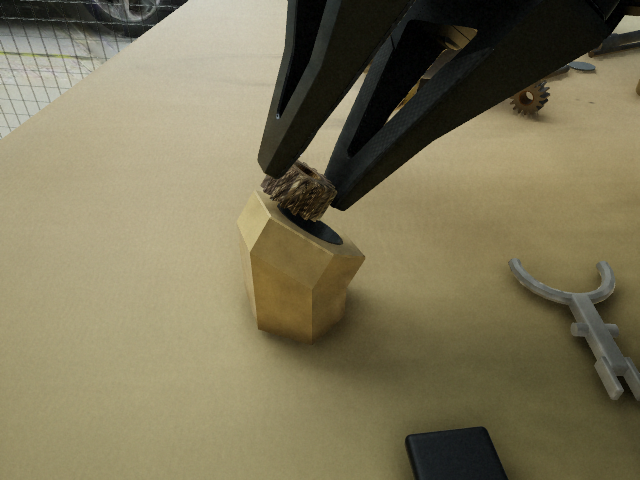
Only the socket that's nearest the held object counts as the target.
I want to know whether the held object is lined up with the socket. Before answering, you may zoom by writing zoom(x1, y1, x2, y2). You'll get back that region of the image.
zoom(180, 150, 380, 350)
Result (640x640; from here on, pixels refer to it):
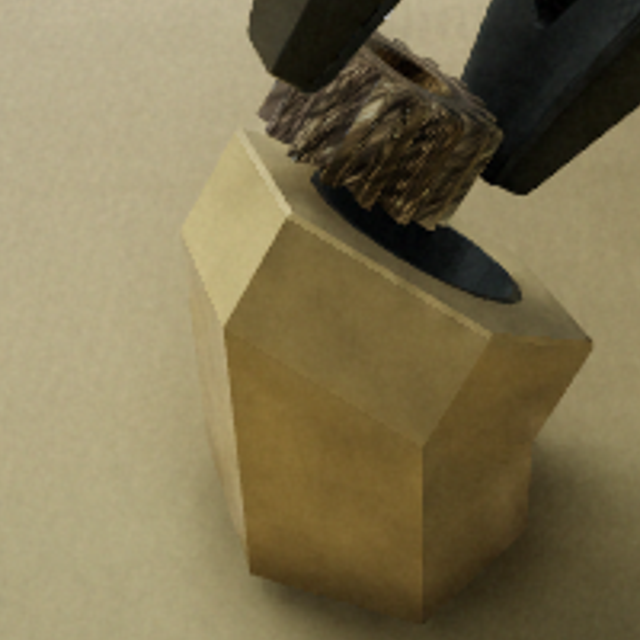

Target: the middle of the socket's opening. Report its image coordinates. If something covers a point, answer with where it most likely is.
(417, 235)

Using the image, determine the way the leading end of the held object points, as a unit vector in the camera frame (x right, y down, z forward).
[-0.52, 0.80, 0.31]

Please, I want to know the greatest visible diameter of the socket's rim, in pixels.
220 px

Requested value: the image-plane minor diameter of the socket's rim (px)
49 px

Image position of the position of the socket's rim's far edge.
(427, 213)

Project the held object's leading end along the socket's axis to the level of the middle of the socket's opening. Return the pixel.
(337, 195)

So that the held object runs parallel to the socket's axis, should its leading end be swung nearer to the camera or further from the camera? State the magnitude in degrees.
nearer, 4°

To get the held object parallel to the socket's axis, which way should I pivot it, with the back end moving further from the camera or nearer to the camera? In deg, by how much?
further, 4°

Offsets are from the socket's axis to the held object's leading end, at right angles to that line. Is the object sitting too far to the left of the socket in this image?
Yes

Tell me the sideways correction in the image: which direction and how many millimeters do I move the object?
Right, 8.7 mm

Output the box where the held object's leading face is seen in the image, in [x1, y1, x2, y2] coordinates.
[257, 103, 448, 229]

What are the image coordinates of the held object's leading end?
(354, 165)

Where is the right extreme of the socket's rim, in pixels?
(512, 291)

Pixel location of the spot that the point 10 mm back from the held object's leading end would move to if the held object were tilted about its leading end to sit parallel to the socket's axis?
(407, 74)

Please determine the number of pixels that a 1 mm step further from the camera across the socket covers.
2.3

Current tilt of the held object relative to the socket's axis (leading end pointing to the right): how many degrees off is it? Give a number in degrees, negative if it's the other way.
-1

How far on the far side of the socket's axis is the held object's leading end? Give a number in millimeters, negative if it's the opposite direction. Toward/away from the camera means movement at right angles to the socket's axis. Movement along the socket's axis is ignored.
-3.0

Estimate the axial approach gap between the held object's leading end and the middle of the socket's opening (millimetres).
3.4 mm
